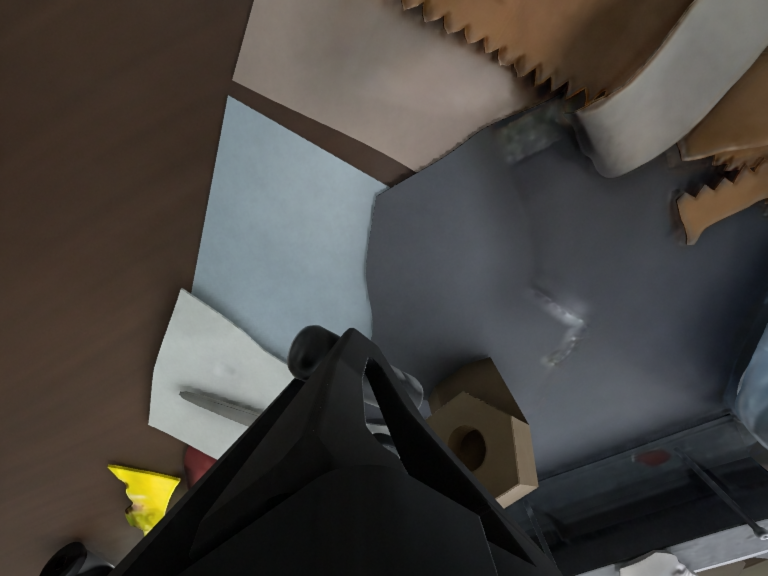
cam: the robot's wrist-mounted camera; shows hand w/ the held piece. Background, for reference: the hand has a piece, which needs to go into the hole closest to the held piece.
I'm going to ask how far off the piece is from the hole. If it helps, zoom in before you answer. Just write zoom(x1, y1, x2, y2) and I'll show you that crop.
zoom(330, 330, 510, 510)
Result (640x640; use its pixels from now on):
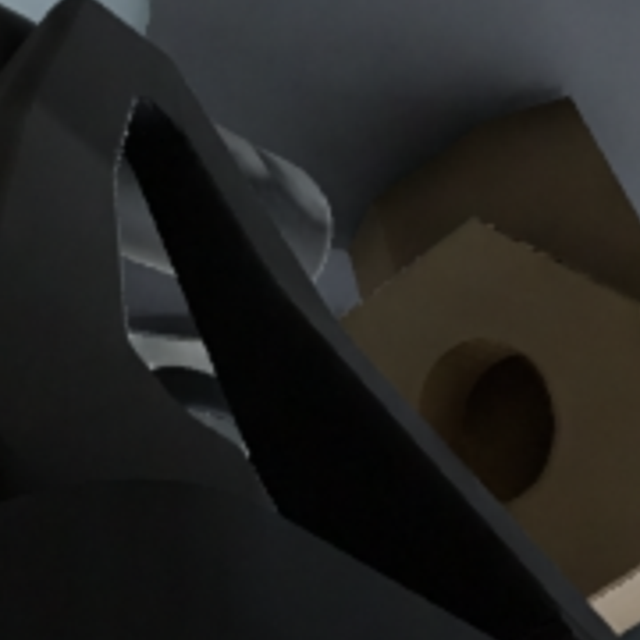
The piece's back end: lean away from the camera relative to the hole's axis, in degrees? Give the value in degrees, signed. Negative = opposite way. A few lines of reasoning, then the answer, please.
If it were straight, the piece would be seen about 36° from end-on
It's seen about 39° from end-on
Its back end leans 39 - 36 = 3° away from the camera, so its leading end points toward the camera
Answer: 3
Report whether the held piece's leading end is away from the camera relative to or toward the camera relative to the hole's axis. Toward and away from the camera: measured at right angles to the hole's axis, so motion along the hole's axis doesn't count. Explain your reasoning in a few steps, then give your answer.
Leading end at (288, 243), hole at (483, 418)
Gap along the axis ≈ 31.0 mm
Pushed straight in, it lands at (413, 292)
Its miss has a component of 96.3 px away from the camera
Scale that way ≈ 7.07 px/mm
Offset = 96.3 / 7.07 = 13.6 mm
Answer: away
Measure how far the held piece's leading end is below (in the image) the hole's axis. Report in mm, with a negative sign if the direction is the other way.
-12.0
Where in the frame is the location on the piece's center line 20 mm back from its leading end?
(181, 195)
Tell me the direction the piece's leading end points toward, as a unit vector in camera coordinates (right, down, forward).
[0.64, 0.47, 0.61]
